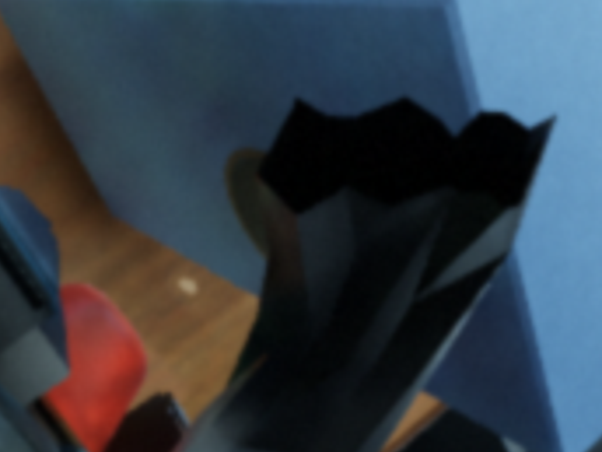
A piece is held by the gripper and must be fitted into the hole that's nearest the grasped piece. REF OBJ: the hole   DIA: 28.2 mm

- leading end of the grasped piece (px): [121, 318]
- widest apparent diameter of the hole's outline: 201 px
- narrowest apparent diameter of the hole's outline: 81 px
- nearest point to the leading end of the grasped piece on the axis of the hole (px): [156, 351]
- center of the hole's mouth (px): [297, 238]

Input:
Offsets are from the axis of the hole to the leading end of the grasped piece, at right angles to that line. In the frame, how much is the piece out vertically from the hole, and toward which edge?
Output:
7 mm, toward the top edge

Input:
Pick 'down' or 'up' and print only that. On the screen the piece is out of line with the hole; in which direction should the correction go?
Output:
down

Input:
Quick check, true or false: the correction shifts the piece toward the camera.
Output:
True

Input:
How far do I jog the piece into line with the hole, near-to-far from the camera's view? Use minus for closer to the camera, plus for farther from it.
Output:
-6 mm

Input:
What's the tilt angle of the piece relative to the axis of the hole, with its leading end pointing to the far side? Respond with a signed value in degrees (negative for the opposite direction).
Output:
1

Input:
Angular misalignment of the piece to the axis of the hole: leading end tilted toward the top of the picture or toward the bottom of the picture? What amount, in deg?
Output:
1° up
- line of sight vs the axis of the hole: 66°
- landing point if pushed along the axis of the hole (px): [255, 213]
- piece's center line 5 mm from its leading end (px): [94, 340]
